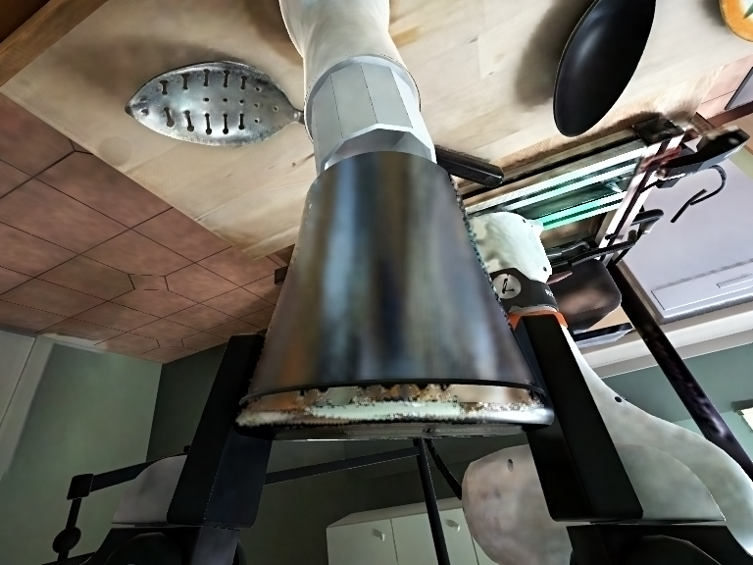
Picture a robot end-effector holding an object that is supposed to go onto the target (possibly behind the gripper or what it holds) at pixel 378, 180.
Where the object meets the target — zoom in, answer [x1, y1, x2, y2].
[200, 90, 660, 550]
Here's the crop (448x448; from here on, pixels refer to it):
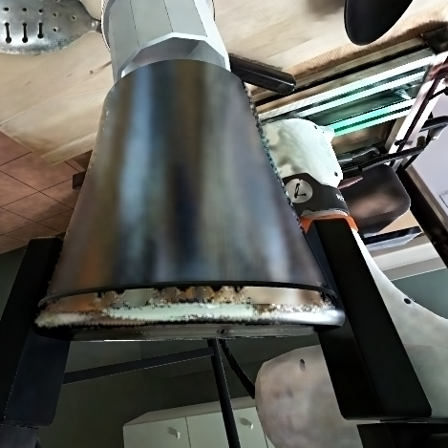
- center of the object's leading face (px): (178, 121)
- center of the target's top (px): (174, 88)
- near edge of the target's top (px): (161, 35)
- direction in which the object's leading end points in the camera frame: [-0.02, -0.89, 0.46]
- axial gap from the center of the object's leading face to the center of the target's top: 17.6 mm
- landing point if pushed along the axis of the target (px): (168, 83)
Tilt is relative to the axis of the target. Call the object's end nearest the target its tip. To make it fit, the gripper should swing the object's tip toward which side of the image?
Left
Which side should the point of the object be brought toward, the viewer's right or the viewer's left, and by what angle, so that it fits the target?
The viewer's left, 9°
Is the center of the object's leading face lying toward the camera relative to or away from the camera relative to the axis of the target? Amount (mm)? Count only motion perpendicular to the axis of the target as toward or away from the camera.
toward, 2.8 mm
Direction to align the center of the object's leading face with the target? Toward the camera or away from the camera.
away
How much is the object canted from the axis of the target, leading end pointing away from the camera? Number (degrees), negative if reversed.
0
